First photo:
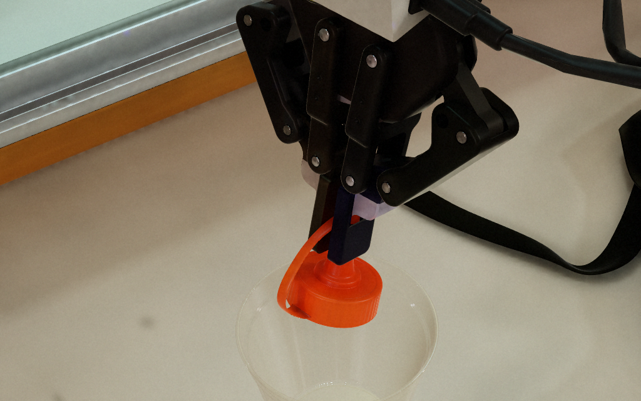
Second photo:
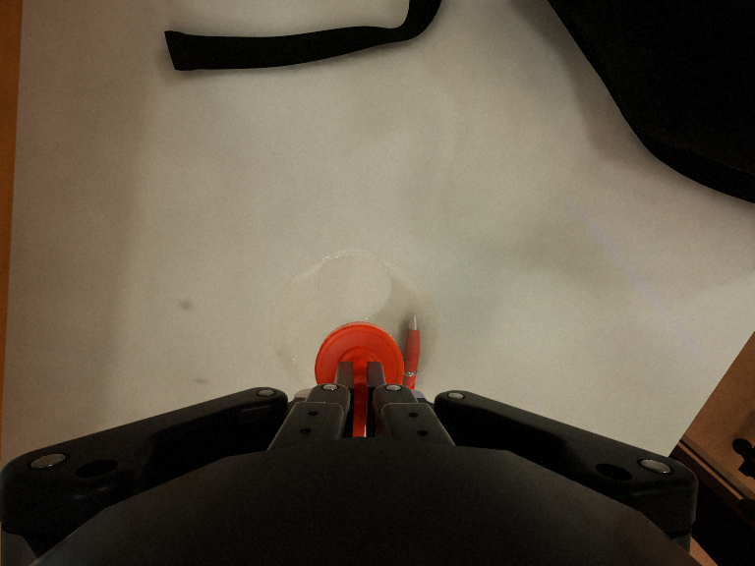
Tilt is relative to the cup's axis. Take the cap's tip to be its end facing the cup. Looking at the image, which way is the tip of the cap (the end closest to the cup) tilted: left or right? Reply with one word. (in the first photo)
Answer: left
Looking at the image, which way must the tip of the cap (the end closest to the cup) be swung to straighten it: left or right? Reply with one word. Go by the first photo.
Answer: right
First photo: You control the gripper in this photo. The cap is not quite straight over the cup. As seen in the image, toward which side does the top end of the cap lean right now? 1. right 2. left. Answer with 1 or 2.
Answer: 1
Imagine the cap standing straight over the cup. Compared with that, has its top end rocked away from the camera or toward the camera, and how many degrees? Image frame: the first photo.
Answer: Away from the camera, 16 degrees.
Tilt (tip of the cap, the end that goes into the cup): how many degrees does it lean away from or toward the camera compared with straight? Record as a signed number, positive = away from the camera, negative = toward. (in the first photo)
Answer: -16°
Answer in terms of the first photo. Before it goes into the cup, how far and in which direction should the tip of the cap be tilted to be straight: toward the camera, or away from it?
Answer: 16° away from the camera
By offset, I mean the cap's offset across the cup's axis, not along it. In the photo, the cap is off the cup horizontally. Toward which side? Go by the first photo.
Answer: The left side
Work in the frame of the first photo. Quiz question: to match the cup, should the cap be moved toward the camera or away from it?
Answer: Away from it
